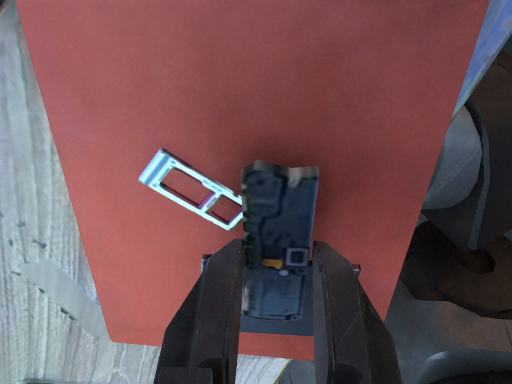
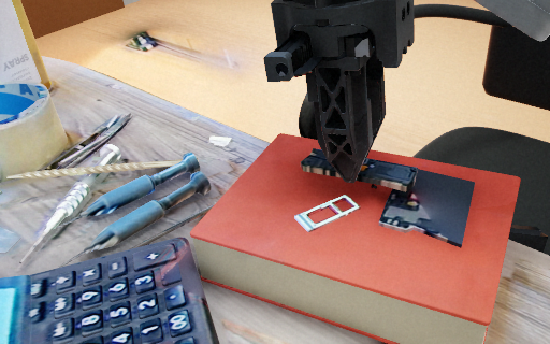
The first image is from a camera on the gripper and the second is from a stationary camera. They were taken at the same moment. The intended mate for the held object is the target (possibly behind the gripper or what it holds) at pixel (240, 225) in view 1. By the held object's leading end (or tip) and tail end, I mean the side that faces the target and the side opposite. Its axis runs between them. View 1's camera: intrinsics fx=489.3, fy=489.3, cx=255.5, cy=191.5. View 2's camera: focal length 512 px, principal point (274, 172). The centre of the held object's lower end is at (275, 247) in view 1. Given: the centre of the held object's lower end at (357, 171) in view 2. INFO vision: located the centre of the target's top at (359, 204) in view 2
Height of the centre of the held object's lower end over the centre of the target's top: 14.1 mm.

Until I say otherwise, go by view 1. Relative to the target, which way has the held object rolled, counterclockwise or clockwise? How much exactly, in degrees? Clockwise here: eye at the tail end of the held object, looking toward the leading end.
counterclockwise, 1°

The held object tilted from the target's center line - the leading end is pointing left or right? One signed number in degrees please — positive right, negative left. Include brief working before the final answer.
Leading end at (275, 247)
10 mm back along its center line: (274, 272)
If it were straight, that would be at (273, 272)
The difference has a component of 0.8 px right
At about 3.38 px/mm, that's 0.8 / 3.38 = 0.2 mm
Its tail end leans asin(0.2 / 10) = 1° that way, so its leading end points left
Answer: -1

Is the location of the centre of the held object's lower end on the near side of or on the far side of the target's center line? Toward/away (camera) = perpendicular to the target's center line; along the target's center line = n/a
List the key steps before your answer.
View 1: leading end at (275, 247), target at (240, 225)
View 2: leading end at (357, 171), target at (359, 204)
Let g be the gap along the axis, d the offset away from view 1's camera, and s the offset to the right in view 1
s ≈ 11.8 mm
In view 1 it looks 5.3 mm out along the axis: 0.7 g + 0.71 d - 0.04 s = 5.3
In view 2 it looks 19.3 mm out along the axis: 0.77 g - 0.22 d + 0.59 s = 19.3
Solving: g = 14.3 mm, d = -6.0 mm
Answer: near side

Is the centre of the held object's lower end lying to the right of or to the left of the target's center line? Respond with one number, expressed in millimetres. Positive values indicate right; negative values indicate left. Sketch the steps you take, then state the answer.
Leading end at (275, 247), target at (240, 225)
Gap along the axis ≈ 14.1 mm
Pushed straight on, it lands at (277, 216)
Its miss has a component of 35.1 px right
Scale that way ≈ 2.96 px/mm
Offset = 35.1 / 2.96 = 11.9 mm
Answer: 11.9
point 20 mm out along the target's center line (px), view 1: (234, 270)
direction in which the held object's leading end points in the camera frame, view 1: [0.05, -0.64, 0.76]
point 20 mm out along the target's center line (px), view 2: (359, 176)
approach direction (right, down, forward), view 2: [0.08, 0.81, 0.58]
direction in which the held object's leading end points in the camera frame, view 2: [0.07, 0.82, 0.56]
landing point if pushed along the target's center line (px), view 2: (357, 190)
